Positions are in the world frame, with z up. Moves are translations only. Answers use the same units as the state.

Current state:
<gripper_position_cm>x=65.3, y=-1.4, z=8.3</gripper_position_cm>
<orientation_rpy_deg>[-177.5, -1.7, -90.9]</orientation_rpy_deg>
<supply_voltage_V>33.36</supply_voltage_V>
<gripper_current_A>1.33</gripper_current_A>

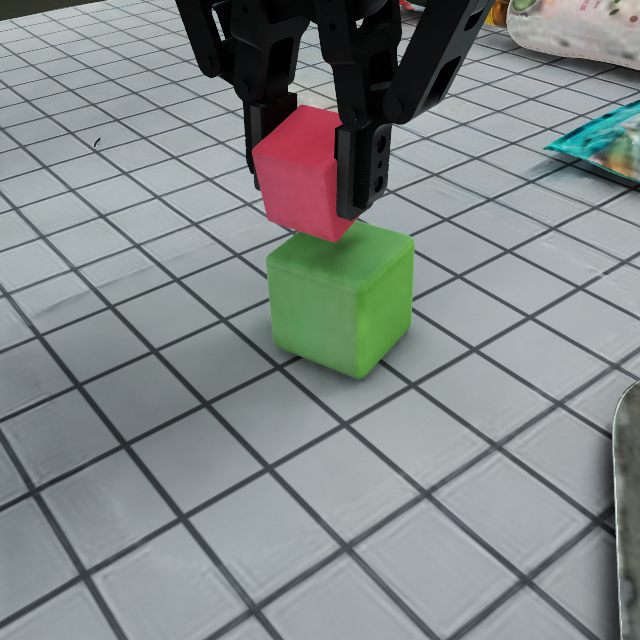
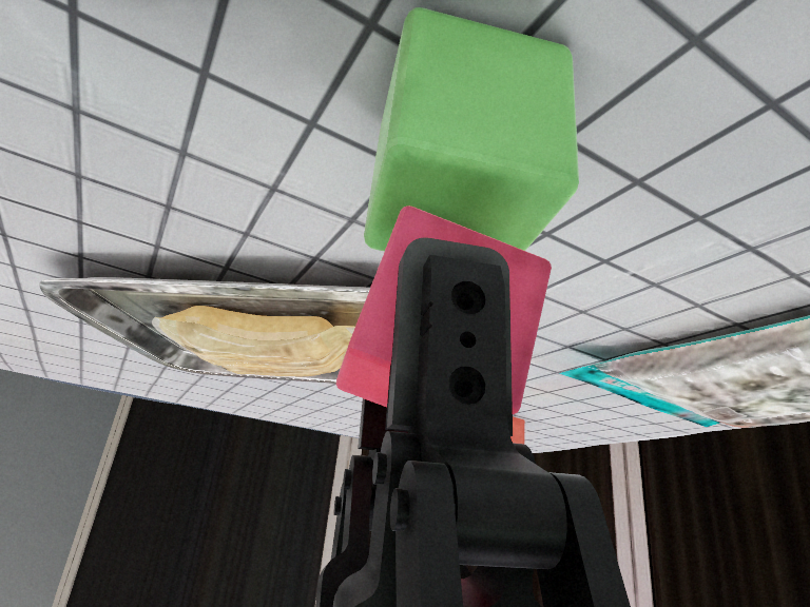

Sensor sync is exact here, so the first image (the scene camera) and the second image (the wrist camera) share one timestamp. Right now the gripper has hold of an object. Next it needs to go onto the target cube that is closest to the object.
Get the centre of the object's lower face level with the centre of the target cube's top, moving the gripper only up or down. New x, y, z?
x=65.3, y=-1.4, z=6.6
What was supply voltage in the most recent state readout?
33.36 V
